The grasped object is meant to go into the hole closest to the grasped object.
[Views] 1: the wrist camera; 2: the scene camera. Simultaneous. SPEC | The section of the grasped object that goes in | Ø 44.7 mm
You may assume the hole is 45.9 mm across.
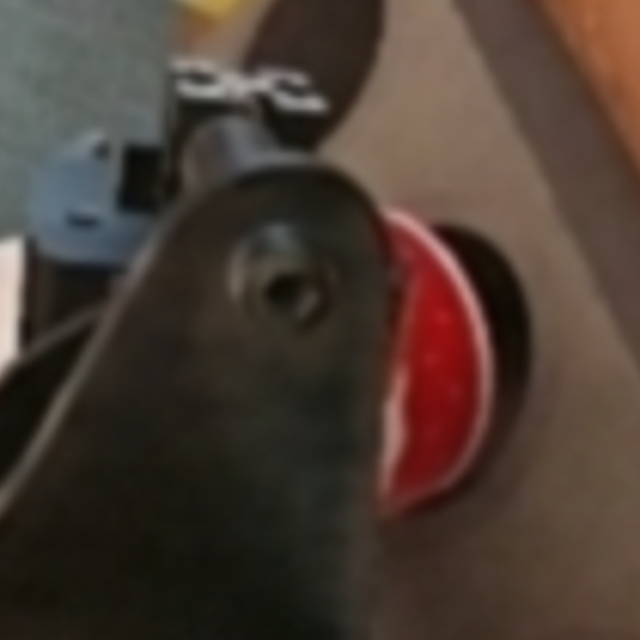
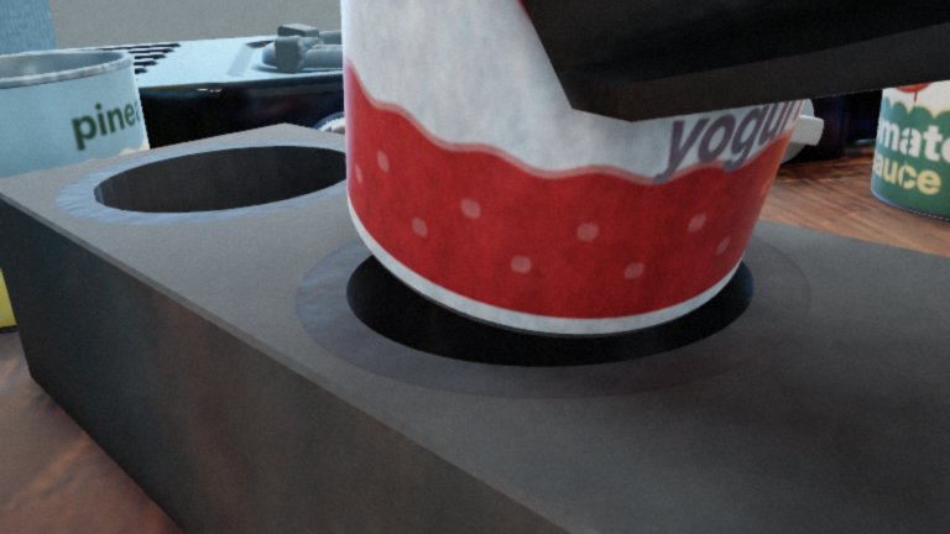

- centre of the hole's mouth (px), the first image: [415, 368]
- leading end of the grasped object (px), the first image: [376, 355]
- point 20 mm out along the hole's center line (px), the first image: [315, 343]
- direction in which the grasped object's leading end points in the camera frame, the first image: [0.65, -0.07, 0.75]
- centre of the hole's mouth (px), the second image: [545, 272]
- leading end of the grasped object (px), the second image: [545, 201]
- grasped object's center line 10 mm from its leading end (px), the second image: [558, 124]
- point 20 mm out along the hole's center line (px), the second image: [542, 99]
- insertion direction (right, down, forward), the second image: [0.05, 0.93, 0.36]
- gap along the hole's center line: 8 mm
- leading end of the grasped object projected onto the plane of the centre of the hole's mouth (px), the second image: [546, 271]
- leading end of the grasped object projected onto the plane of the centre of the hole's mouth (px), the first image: [416, 365]

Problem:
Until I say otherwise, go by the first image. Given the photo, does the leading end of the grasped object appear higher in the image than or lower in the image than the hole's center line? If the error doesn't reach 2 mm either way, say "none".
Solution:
none

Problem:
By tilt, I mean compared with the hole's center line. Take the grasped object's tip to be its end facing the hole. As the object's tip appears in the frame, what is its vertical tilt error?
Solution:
Tip tilted up

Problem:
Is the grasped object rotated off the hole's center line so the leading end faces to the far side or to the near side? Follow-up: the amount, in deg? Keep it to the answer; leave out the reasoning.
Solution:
8° to the far side

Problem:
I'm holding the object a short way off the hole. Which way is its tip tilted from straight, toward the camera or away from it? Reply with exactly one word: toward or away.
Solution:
away

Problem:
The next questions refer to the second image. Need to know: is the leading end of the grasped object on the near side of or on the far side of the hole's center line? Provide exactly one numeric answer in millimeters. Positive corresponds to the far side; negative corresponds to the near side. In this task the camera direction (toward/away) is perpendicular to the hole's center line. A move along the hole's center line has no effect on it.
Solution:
+1

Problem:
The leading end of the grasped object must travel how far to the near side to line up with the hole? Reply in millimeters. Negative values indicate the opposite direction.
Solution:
+1
